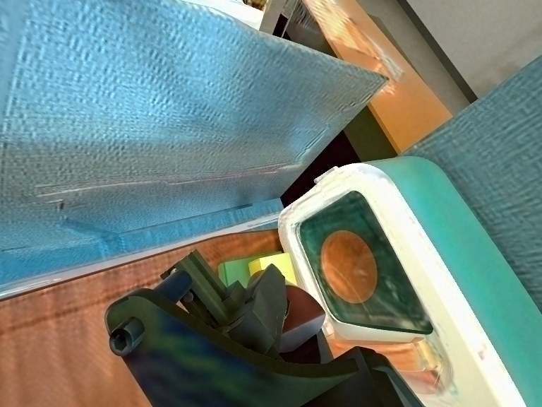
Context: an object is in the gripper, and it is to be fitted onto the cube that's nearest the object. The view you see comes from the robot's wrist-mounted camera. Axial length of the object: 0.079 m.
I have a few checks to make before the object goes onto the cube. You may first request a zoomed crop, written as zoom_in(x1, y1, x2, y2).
zoom_in(150, 160, 370, 380)
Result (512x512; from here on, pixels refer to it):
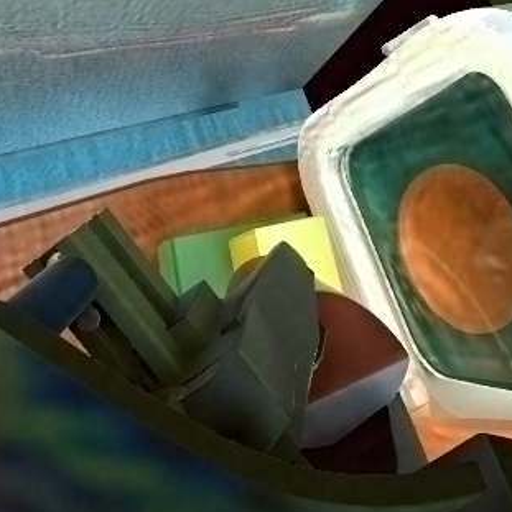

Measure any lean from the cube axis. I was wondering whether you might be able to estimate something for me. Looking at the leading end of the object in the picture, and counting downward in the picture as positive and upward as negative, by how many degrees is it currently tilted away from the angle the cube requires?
-10.4°

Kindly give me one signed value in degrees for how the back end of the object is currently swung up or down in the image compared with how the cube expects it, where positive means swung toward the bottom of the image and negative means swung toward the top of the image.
+10.4°

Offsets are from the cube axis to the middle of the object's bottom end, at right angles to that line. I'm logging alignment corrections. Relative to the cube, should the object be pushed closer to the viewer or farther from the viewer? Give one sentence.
It should be pushed farther from the viewer.

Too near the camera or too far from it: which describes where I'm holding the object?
Too near the camera.

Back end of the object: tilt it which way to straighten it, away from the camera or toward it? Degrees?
Away from the camera, 13.7°

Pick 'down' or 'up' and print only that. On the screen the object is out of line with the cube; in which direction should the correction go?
up

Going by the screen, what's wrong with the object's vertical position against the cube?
It's low

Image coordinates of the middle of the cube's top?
[300, 262]

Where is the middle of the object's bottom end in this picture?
[266, 297]

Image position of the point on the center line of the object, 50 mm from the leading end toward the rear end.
[303, 341]

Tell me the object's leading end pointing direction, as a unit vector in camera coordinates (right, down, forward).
[-0.20, 0.19, 0.96]

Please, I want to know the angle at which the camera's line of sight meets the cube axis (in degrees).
26.3°

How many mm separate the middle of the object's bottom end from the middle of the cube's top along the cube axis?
4.6 mm

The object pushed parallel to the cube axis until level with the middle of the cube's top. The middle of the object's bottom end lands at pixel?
[261, 298]

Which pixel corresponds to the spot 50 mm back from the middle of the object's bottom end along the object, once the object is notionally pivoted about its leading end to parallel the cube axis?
[344, 292]
